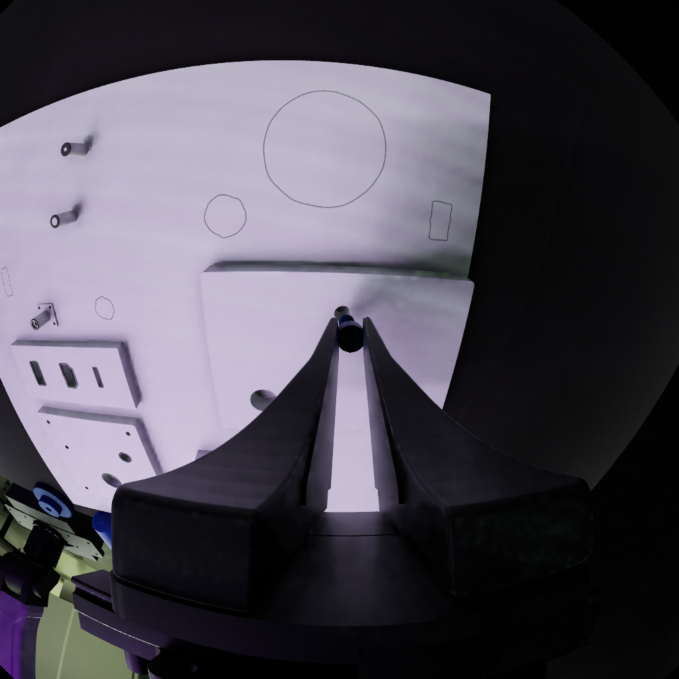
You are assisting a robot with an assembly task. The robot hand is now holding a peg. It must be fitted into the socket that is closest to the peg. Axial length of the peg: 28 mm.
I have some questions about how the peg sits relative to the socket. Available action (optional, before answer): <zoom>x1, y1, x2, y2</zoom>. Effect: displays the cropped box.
<zoom>300, 270, 400, 370</zoom>
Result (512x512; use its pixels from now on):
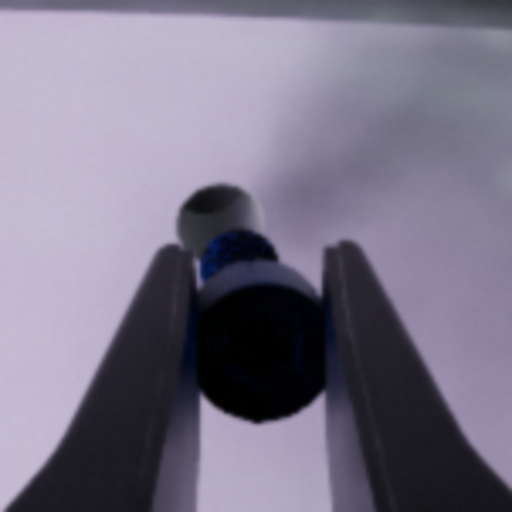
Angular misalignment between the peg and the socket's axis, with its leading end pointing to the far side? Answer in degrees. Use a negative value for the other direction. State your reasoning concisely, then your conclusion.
If it were straight, the peg would be seen about 26° from end-on
It's seen about 16° from end-on
Its rear end leans 26 - 16 = 10° to the near side, so its leading end points to the far side
=> +10
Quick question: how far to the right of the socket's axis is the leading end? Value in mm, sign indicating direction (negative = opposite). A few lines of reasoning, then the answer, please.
Leading end at (238, 266), socket at (220, 224)
Gap along the axis ≈ 10.3 mm
Pushed straight in, it lands at (226, 225)
Its miss has a component of 5.9 px right
Scale that way ≈ 9.57 px/mm
Offset = 5.9 / 9.57 = 0.6 mm
=> +0.6
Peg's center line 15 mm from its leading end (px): (251, 310)
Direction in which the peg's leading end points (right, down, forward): [-0.05, -0.31, 0.95]
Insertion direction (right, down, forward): [-0.10, -0.46, 0.88]
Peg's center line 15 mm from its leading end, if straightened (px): (259, 334)
